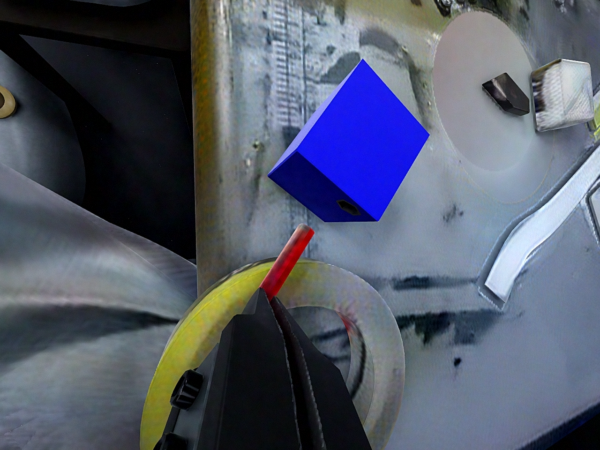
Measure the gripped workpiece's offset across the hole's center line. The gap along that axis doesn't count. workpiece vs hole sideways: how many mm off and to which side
9.1 mm, left
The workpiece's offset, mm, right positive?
-9.1 mm
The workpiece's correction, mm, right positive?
9.1 mm
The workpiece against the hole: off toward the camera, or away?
away
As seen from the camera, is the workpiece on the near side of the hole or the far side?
far
